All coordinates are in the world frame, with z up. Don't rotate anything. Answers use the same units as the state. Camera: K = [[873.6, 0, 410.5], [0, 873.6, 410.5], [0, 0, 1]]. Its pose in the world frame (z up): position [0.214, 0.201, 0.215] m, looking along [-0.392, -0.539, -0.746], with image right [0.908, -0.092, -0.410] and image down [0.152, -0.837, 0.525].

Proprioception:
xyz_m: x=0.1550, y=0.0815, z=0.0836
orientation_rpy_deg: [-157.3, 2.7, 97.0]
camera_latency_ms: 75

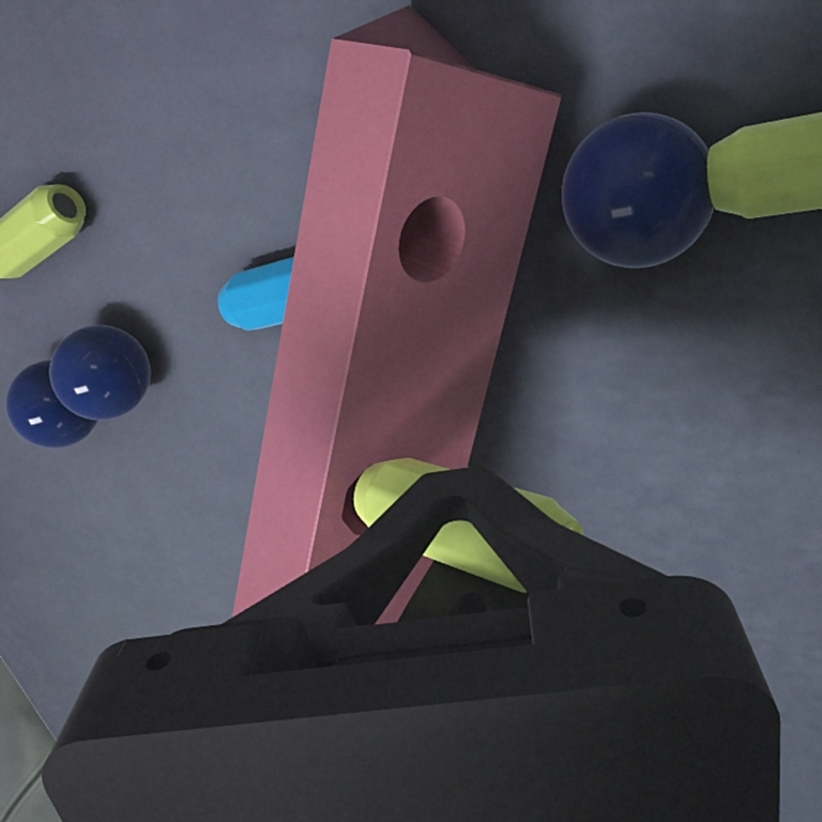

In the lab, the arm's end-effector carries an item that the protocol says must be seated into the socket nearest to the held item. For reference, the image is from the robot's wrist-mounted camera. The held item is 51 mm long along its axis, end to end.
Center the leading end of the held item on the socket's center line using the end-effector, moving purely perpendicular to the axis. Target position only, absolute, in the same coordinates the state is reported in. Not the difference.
x=0.1565, y=0.0744, z=0.0805

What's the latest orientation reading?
[-157.3, 2.7, 97.0]

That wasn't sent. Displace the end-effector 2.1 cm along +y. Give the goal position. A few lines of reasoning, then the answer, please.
Now at x=0.1550, y=0.0815, z=0.0836
Move by x=0.0000, y=0.0210, z=0.0000
x: 0.1550 + 0.0000 = 0.1550
y: 0.0815 + 0.0210 = 0.1025
z: 0.0836 + 0.0000 = 0.0836
Answer: x=0.1550, y=0.1025, z=0.0836
